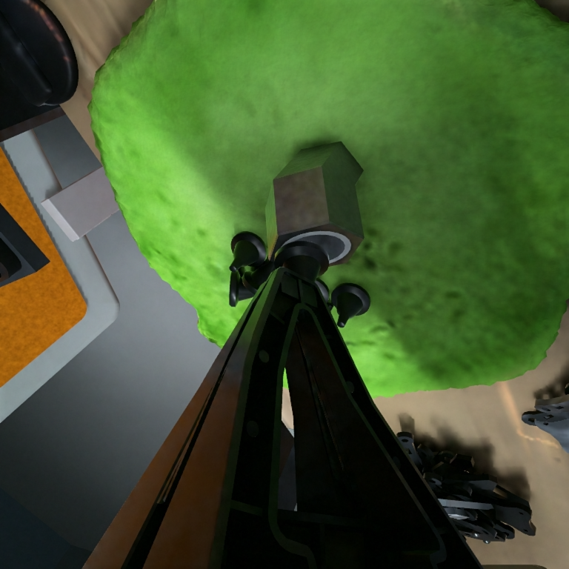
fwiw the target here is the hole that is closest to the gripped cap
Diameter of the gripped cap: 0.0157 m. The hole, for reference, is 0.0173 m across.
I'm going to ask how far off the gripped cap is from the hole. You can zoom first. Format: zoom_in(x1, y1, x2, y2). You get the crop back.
zoom_in(240, 190, 380, 330)
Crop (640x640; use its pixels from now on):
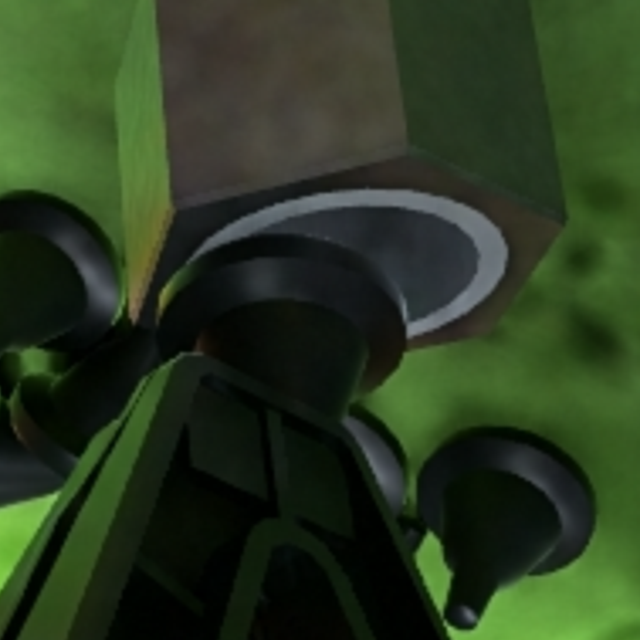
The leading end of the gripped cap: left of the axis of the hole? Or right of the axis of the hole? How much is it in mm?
Left, 4.1 mm
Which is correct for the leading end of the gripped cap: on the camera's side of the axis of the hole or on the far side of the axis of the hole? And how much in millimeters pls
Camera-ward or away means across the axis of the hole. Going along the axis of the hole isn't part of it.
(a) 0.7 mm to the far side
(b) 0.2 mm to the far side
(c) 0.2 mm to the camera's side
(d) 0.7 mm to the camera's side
d
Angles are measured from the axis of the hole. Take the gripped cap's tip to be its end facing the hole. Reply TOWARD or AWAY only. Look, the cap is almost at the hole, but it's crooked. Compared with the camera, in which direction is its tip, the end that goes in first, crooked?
AWAY
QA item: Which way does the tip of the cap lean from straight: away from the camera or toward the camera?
The tip leans 12° away from the camera.
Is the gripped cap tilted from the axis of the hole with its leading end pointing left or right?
Right
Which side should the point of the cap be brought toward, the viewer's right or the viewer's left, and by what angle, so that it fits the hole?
The viewer's left, 5°
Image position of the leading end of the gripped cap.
(281, 307)
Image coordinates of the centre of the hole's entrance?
(343, 276)
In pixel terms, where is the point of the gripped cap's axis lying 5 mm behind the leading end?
(281, 369)
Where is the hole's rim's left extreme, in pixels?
(208, 292)
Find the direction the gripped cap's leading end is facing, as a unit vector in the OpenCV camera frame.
[0.03, -0.81, 0.59]
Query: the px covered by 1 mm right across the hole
15.7
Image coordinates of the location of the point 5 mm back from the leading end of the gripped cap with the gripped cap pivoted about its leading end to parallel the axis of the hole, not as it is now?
(289, 377)
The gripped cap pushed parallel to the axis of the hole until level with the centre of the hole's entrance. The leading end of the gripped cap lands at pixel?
(278, 279)
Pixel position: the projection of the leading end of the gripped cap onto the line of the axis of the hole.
(347, 305)
